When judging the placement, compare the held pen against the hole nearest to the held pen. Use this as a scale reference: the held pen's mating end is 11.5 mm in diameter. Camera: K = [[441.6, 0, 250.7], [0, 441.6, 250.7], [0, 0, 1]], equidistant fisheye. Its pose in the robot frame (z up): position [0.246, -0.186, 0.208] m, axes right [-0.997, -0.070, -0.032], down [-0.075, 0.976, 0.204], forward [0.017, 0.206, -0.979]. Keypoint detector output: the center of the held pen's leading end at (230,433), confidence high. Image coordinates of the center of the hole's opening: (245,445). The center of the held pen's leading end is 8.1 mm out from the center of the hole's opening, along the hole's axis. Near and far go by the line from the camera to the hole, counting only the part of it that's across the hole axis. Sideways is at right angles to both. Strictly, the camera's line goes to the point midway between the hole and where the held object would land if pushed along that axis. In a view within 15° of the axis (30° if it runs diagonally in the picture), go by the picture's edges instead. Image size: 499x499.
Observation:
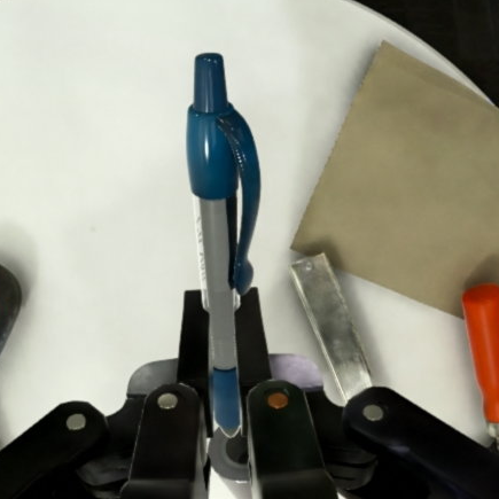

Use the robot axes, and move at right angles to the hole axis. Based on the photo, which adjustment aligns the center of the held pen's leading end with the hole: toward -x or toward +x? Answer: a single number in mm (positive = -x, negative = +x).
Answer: 4.2
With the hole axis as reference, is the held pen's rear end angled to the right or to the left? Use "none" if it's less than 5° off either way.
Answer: right
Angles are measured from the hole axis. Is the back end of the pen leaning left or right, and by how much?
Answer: Right, 11°
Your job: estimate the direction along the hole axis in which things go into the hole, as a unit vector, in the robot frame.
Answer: [-0.28, 0.86, -0.42]
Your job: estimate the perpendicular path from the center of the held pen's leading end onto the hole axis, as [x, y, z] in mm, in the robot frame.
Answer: [-4.2, -0.3, 2.2]
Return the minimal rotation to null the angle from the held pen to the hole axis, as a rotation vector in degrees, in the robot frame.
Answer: [3, 7, 12]
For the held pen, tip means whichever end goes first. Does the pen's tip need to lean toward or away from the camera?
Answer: It needs to lean toward the camera.
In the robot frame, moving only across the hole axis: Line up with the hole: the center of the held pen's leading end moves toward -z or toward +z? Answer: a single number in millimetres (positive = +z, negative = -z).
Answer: 2.2
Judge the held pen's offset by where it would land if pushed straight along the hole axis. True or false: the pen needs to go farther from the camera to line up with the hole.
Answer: False
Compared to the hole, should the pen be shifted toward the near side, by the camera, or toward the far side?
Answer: Toward the near side, 3.7 mm.
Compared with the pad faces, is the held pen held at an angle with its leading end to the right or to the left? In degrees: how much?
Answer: left, 1°
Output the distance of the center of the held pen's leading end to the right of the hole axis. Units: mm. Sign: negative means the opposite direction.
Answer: -2.9
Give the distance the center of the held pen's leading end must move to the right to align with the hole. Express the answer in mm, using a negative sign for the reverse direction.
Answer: 2.9
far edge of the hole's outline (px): (237,430)
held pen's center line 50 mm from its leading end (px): (226,364)
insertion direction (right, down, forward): [0.23, 0.78, 0.58]
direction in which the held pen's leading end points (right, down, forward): [-0.01, 0.76, 0.66]
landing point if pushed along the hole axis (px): (236,442)
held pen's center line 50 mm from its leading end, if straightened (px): (189,357)
